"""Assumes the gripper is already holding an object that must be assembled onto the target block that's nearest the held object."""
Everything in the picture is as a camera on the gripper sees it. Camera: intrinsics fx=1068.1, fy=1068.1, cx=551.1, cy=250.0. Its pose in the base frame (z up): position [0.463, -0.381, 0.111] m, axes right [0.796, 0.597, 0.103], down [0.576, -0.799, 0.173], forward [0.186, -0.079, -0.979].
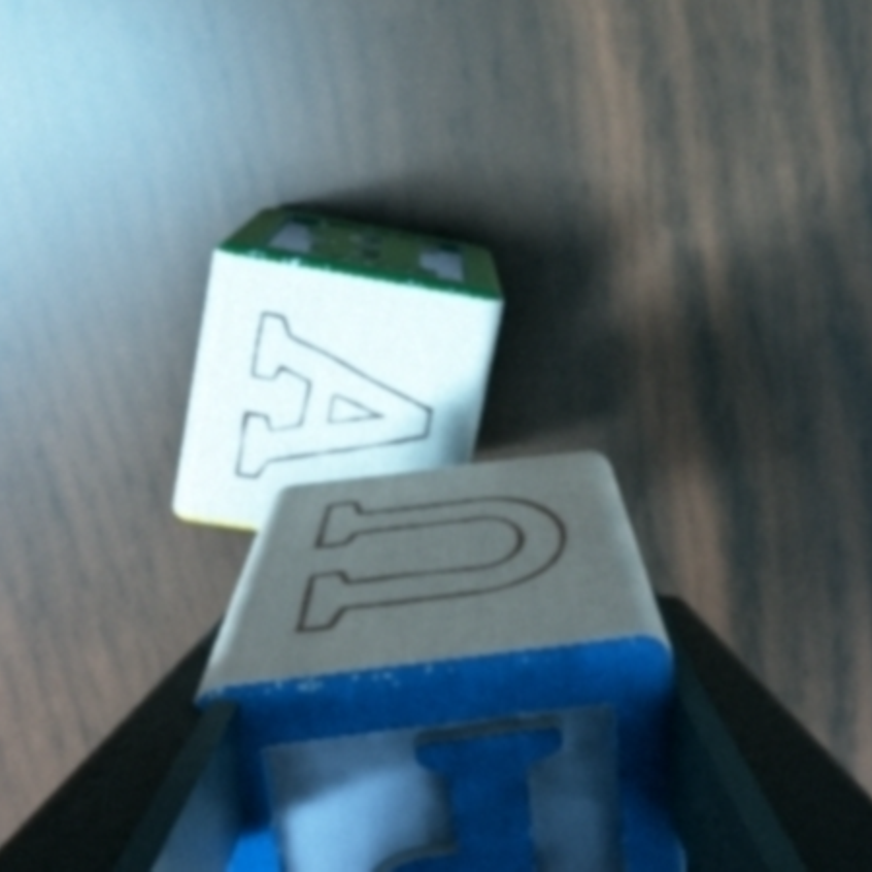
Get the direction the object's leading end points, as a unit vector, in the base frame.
[-0.02, 0.05, -1.00]

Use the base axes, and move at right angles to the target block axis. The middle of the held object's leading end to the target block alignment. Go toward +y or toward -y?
+y

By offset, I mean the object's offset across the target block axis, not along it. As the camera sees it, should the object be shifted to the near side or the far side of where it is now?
the near side

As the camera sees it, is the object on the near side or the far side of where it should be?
the far side

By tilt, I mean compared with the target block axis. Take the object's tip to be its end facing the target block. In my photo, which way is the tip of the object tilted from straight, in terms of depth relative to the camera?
Toward the camera

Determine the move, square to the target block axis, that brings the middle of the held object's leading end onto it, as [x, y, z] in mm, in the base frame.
[-18.4, 4.2, 0.0]

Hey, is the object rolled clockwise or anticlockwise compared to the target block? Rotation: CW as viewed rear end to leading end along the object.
anticlockwise

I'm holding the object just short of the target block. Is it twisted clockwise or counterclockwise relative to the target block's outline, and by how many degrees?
Counterclockwise, 16.6 degrees.

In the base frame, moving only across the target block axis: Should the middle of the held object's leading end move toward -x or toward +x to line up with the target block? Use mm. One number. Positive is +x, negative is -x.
-18.4

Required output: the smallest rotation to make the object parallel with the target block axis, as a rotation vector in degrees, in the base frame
[-3, -1, 0]

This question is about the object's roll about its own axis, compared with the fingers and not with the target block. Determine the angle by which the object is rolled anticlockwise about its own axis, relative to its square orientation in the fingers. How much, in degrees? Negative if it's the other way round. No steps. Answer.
6.7
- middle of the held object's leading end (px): (457, 614)
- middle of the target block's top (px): (336, 408)
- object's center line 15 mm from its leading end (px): (457, 718)
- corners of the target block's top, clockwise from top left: (214, 242), (504, 294), (450, 562), (169, 522)
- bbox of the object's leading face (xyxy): [268, 444, 629, 775]
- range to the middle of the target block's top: 11.7 cm
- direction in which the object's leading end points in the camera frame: [-0.08, -0.23, 0.97]
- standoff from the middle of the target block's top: 17.8 mm
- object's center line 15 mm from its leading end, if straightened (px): (460, 709)
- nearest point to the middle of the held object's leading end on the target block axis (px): (317, 472)
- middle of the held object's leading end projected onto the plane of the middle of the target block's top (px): (454, 531)
